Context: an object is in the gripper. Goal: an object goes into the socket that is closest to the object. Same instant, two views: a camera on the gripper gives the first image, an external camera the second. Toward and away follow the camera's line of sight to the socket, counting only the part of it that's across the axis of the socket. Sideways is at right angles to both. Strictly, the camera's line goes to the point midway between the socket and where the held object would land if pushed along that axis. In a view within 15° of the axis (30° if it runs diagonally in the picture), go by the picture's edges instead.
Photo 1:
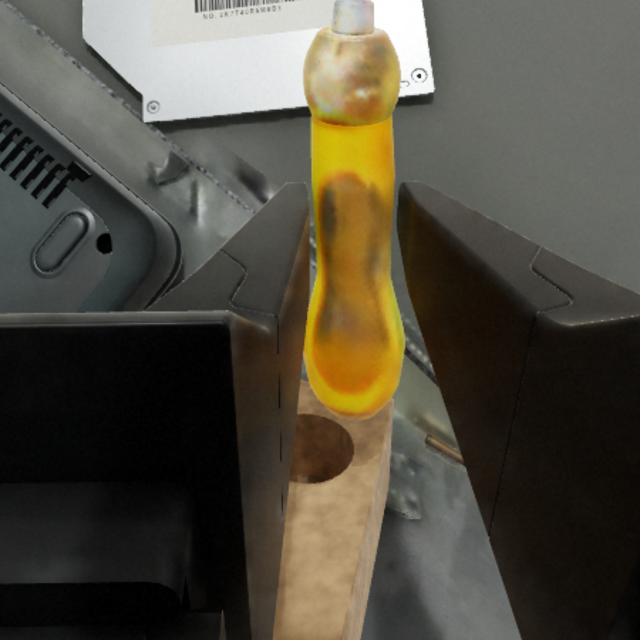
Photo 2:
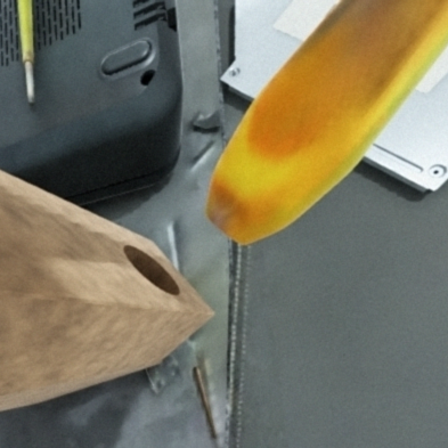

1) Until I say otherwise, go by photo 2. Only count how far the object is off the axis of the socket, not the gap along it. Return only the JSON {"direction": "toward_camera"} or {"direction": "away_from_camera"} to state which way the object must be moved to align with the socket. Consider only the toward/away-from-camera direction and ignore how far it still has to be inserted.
{"direction": "away_from_camera"}
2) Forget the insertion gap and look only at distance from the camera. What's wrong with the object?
Too close to the camera.
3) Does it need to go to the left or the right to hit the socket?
left
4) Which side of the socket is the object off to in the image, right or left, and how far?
Right, 7.7 mm
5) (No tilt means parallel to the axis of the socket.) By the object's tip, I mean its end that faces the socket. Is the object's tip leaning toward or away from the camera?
It's leaning away from the camera.
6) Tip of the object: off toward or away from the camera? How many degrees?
Away, 5.6°
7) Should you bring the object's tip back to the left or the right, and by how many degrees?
The left, 2.9°
